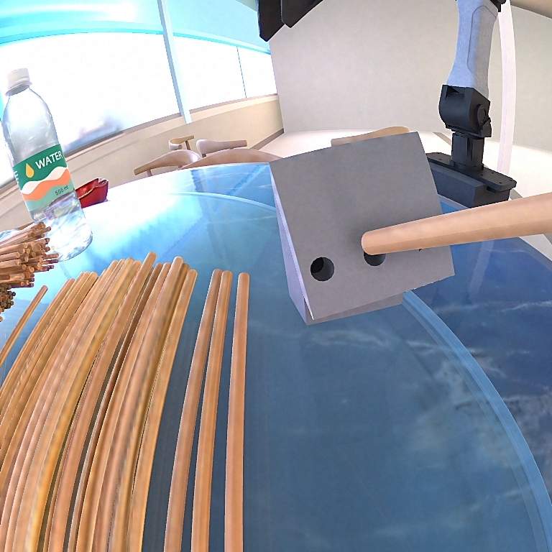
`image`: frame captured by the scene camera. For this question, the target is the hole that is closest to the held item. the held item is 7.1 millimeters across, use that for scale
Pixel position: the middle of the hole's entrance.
x=374, y=254
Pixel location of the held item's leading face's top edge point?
x=369, y=231
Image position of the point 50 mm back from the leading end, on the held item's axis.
x=531, y=215
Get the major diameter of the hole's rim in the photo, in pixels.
24 px
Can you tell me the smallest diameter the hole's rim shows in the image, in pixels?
22 px
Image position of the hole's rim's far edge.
x=385, y=255
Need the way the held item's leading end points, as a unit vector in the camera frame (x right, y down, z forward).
[-0.34, 0.02, 0.94]
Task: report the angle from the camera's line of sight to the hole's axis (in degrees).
19°
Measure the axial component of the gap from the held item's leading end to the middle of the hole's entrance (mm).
8.8 mm
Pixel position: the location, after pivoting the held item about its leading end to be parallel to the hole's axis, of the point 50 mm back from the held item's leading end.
x=474, y=249
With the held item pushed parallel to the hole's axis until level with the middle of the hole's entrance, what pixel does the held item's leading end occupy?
x=361, y=242
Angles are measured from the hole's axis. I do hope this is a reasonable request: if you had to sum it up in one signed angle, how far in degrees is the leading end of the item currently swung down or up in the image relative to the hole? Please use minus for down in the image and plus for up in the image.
-9°
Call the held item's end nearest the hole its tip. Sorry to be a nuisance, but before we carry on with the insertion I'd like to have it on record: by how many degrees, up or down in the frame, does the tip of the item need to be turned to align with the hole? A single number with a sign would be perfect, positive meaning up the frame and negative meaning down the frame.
+9°
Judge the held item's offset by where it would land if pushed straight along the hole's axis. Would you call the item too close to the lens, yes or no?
Yes
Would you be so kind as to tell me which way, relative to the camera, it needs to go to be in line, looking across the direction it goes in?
Away from the camera
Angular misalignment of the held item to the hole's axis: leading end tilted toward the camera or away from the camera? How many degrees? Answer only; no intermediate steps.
toward, 20°
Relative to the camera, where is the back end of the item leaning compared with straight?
Away from the camera
